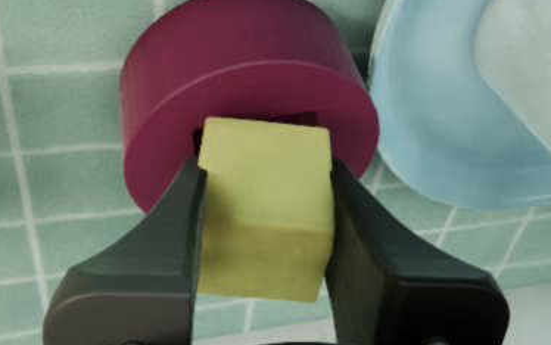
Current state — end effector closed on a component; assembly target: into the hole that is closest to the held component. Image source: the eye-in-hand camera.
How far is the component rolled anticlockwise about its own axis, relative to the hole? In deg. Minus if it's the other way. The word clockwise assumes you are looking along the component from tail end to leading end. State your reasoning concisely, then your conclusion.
Across its leading end, its midline runs from (203, 158) to (321, 169)
Matched to the hole, that would run from (204, 162) to (322, 165)
So it's rolled about 5° clockwise
=> -5

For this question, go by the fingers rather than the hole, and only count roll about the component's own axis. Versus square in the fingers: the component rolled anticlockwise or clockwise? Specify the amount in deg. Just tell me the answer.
1° anticlockwise

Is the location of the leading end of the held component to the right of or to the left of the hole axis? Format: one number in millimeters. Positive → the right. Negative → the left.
1.5

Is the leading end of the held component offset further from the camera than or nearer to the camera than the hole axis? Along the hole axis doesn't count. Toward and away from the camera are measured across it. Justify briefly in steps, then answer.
Leading end at (263, 164), hole at (256, 160)
Gap along the axis ≈ 7.5 mm
Pushed straight in, it lands at (258, 145)
Its miss has a component of 14.9 px nearer to the camera
Scale that way ≈ 2.17 px/mm
Offset = 14.9 / 2.17 = 6.9 mm
=> nearer

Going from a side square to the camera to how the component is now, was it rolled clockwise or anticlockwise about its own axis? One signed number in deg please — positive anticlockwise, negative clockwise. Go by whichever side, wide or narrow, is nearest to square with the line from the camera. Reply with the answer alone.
-2

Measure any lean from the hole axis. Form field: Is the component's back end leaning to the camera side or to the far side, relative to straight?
The back end leans 4° to the camera side.

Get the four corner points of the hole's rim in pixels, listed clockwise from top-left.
(191, 128), (317, 109), (312, 188), (201, 208)

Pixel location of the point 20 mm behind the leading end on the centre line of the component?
(259, 220)

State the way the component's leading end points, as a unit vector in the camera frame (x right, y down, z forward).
[0.02, -0.65, 0.76]

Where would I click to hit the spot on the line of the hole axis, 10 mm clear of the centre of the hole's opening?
(263, 186)

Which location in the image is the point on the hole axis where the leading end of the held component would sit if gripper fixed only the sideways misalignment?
(261, 179)

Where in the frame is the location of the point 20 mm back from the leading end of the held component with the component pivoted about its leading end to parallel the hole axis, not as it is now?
(278, 220)
